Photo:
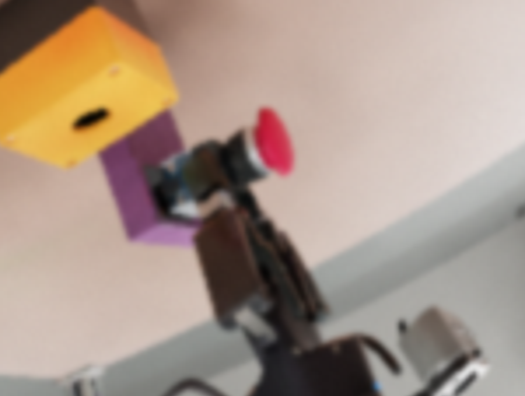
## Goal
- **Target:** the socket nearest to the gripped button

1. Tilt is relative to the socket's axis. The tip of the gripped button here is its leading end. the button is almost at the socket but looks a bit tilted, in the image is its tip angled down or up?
its tip is angled up.

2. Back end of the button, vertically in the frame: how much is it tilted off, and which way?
5.6°, down

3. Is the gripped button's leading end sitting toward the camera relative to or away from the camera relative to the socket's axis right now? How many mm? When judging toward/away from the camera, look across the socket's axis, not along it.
Hard to tell from this view: probably between 11.0 mm toward and 11.0 mm away. I'd look again from closer, or from another side.

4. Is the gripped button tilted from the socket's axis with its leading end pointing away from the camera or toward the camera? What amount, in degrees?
away, 1.7 deg
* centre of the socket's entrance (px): (168,193)
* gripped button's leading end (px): (173,192)
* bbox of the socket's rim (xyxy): [144, 167, 190, 218]
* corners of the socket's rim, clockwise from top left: (144,167), (174,173), (190,218), (161,214)
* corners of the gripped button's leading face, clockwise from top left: (155,166), (179,172), (191,218), (167,214)
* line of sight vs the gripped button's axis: 64.7 deg
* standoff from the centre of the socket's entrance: 1.7 mm
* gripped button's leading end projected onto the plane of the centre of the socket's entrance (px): (171,194)
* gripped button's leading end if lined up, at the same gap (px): (170,192)
